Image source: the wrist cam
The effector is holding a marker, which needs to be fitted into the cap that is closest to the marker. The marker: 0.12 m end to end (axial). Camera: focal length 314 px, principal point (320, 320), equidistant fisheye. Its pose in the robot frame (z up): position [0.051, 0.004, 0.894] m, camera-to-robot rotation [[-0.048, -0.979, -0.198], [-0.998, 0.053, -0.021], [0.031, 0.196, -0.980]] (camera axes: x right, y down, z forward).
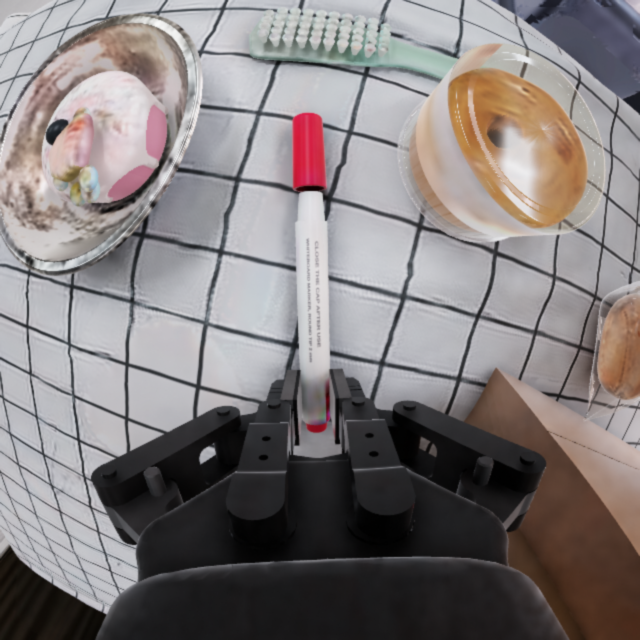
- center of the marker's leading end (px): (310, 193)
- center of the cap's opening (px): (309, 188)
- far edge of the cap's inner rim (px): (310, 191)
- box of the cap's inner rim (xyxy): [295, 185, 324, 191]
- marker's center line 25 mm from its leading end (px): (311, 245)
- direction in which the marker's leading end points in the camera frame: [-0.02, -0.98, -0.18]
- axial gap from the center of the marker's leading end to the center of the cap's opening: 1.9 mm
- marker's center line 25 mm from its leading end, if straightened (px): (312, 245)
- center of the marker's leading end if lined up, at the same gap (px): (310, 192)
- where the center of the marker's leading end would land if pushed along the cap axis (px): (310, 189)
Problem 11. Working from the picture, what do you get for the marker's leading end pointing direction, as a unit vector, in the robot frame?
[1.00, -0.03, -0.02]
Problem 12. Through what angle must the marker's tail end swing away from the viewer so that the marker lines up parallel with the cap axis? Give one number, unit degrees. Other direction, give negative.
+1
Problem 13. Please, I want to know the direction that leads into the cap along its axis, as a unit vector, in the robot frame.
[1.00, -0.01, 0.00]
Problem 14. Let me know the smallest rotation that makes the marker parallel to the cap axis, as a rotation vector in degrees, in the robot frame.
[0, -1, 1]
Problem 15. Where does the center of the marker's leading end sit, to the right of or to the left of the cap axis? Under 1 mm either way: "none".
none
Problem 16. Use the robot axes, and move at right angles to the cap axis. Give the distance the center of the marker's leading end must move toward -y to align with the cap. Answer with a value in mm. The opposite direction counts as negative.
-0.3
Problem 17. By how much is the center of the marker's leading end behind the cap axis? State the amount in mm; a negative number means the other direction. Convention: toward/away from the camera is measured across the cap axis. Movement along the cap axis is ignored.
+1.6
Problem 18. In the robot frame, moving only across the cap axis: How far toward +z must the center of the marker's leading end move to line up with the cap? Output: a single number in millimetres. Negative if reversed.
+1.6
